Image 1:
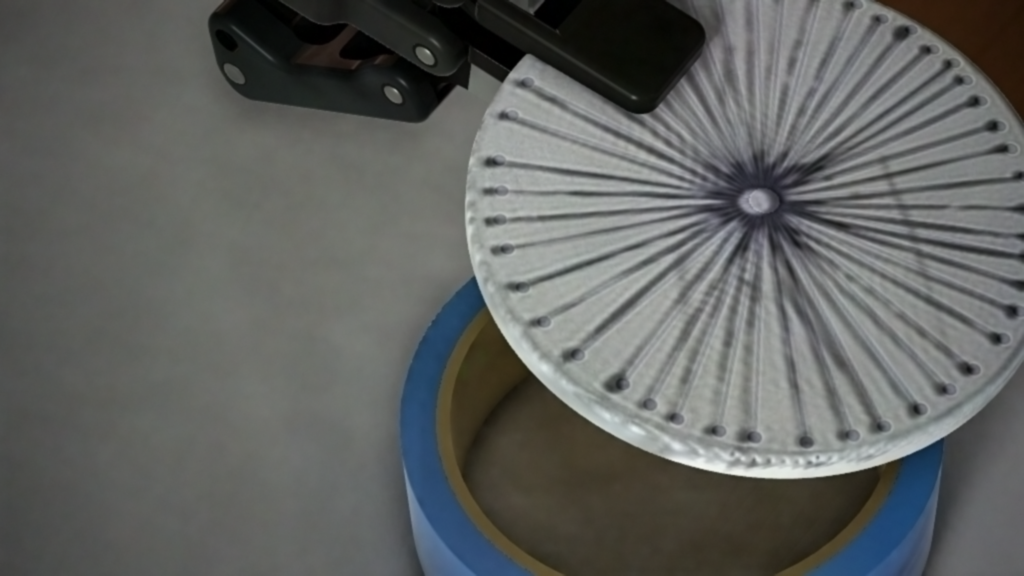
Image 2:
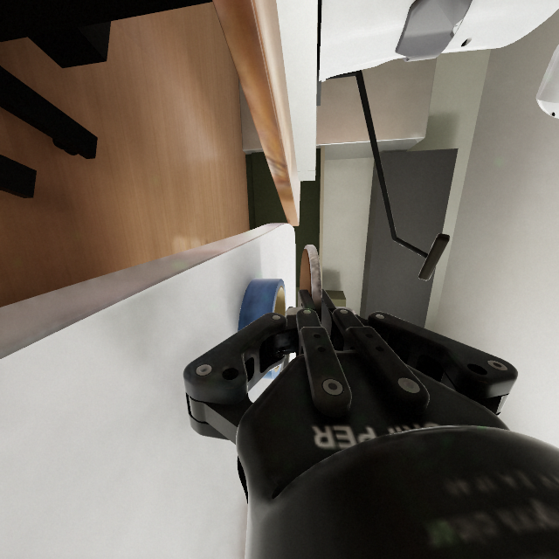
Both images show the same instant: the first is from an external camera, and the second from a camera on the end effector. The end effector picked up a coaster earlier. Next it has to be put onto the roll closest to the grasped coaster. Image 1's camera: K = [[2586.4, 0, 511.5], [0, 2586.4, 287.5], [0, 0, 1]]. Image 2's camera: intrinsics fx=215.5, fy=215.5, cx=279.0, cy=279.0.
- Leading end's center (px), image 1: (758, 225)
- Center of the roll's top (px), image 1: (670, 413)
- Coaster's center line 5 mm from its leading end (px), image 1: (761, 209)
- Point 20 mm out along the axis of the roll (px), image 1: (669, 344)
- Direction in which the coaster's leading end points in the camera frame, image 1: [-0.05, 0.54, 0.84]
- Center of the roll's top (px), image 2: (280, 326)
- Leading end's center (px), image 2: (303, 300)
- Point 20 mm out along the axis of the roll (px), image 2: (300, 327)
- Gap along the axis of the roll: 22.8 mm
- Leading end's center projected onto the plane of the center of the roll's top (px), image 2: (279, 299)
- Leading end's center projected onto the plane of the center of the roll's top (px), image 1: (755, 306)
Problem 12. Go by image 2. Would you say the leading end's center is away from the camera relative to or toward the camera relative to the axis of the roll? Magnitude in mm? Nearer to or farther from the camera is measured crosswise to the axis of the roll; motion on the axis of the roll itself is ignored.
Toward, 13.6 mm
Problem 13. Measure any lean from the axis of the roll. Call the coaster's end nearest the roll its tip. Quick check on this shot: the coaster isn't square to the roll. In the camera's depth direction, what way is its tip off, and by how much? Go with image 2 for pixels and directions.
Toward the camera, 8°
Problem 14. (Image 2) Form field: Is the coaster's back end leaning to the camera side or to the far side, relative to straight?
The back end leans 8° to the far side.
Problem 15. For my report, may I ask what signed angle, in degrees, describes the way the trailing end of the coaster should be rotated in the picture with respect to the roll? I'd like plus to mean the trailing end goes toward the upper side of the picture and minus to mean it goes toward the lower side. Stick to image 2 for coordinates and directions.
-2°
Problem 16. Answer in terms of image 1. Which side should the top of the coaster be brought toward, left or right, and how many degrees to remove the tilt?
Left, 6°
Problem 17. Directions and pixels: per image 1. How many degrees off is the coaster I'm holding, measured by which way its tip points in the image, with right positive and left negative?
-6°
